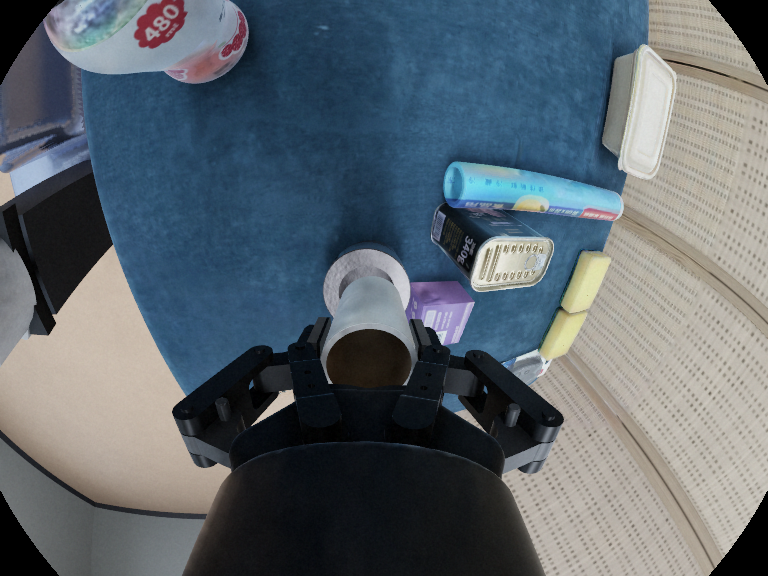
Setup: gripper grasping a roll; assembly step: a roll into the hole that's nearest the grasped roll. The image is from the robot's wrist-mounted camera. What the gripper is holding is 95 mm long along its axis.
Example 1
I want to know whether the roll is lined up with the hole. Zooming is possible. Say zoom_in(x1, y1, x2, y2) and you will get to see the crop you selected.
zoom_in(300, 220, 460, 380)
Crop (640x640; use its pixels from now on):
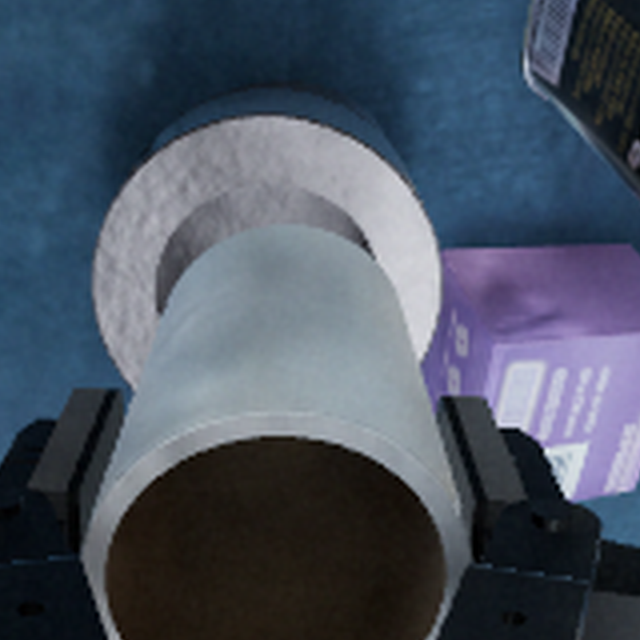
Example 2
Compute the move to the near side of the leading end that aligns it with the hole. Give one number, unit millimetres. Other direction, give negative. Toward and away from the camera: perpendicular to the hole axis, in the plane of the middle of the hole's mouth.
-1.7
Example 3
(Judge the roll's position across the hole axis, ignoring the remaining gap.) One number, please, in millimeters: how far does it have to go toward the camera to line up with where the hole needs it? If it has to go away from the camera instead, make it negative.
-1.7 mm
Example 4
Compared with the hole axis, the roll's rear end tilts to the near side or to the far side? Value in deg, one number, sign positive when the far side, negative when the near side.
-1
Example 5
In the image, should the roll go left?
Yes
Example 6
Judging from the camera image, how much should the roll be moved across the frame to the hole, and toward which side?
4.0 mm toward the left
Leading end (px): [282, 338]
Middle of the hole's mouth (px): [266, 290]
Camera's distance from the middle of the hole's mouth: 26.8 cm
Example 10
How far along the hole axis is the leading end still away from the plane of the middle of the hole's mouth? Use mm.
Can't tell exactly at this size: roughly 18 to 46 mm. A closer look would settle it.
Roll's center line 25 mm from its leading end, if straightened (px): [281, 385]
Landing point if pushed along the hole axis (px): [284, 283]
